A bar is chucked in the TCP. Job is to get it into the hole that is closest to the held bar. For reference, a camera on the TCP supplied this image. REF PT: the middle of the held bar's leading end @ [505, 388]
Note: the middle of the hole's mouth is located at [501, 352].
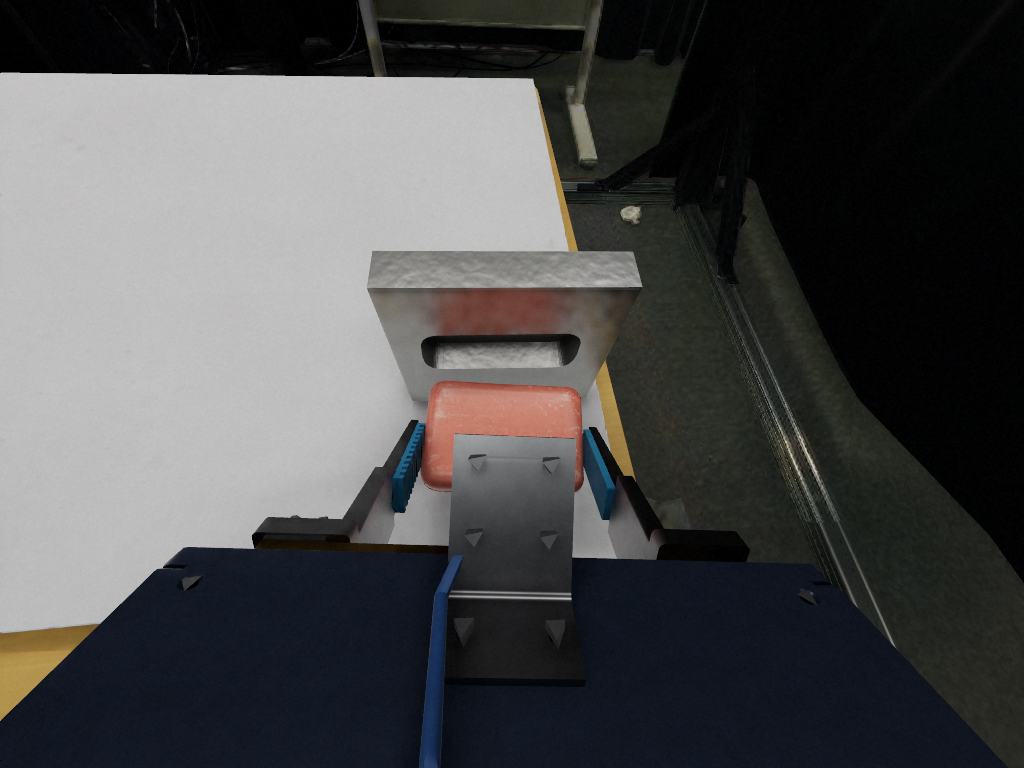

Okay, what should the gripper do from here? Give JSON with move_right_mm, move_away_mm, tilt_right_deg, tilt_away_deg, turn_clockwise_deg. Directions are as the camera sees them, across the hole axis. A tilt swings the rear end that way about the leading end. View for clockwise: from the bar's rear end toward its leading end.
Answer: {"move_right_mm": -1.4, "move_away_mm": -12.3, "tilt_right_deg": 5, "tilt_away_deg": -5, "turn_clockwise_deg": 0}
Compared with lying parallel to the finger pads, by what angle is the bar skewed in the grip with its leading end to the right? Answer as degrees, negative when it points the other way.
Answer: 0.5
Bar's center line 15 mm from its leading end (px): [504, 415]
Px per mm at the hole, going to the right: 1.9
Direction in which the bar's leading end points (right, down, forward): [0.03, -0.92, 0.38]
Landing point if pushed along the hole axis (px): [504, 364]
